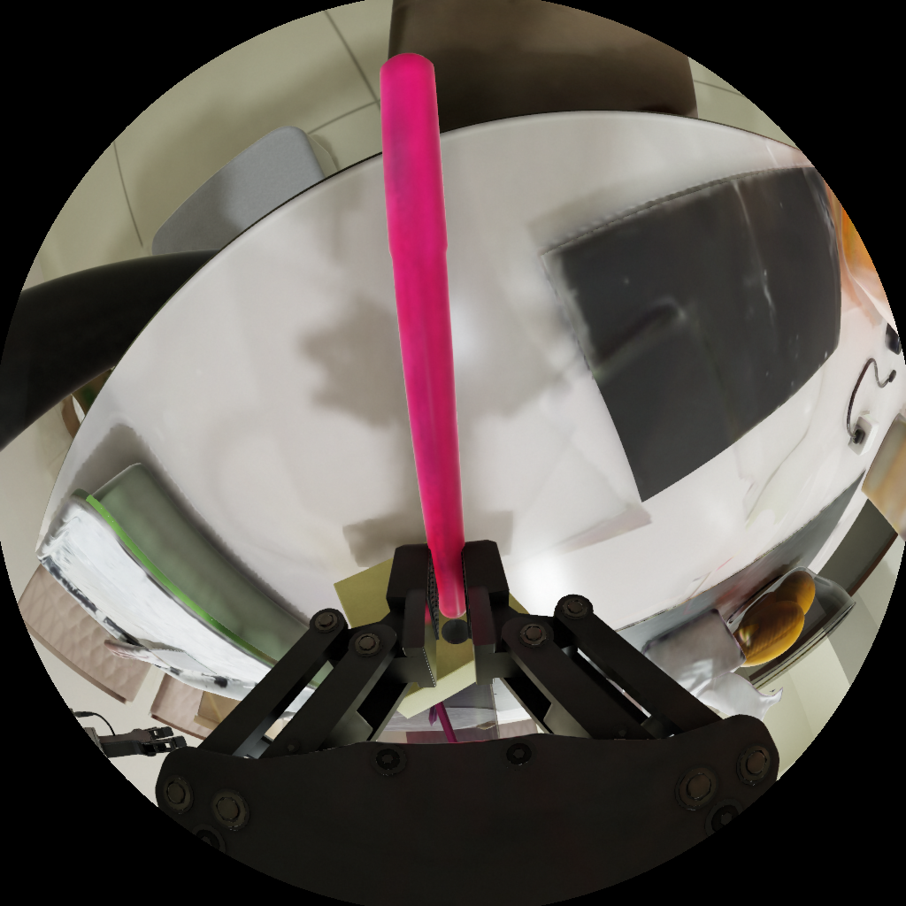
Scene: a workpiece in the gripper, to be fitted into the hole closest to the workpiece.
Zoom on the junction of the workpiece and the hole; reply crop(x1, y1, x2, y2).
crop(390, 530, 530, 670)
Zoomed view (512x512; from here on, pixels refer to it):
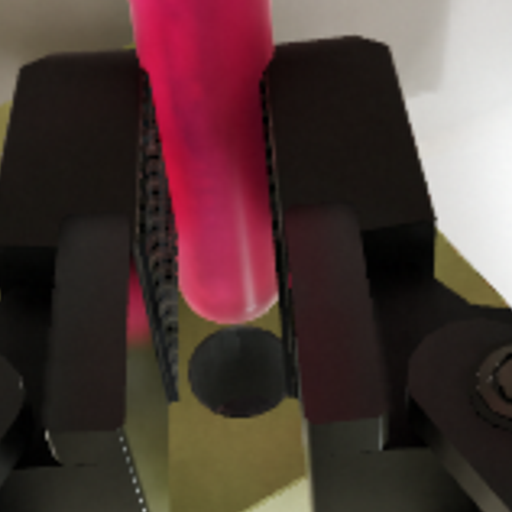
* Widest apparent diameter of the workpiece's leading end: 100 px
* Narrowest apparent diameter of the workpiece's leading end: 80 px
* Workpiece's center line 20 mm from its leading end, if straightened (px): [216, 158]
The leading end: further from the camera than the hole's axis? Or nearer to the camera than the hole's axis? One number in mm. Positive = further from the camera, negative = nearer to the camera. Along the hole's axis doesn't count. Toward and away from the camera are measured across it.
-4
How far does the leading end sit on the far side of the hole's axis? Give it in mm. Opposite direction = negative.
-4
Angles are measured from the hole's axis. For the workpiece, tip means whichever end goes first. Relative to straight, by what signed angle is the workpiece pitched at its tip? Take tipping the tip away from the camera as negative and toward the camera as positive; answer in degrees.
+5°
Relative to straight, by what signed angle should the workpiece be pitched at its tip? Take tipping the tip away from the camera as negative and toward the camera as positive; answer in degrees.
-5°
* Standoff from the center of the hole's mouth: 25 mm
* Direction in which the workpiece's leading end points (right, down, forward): [0.06, 0.88, 0.48]
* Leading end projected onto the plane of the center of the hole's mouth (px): [248, 404]
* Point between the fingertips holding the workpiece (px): [212, 80]
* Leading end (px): [233, 291]
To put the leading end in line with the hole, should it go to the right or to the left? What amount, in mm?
0 mm
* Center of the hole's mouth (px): [241, 370]
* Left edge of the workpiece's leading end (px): [183, 296]
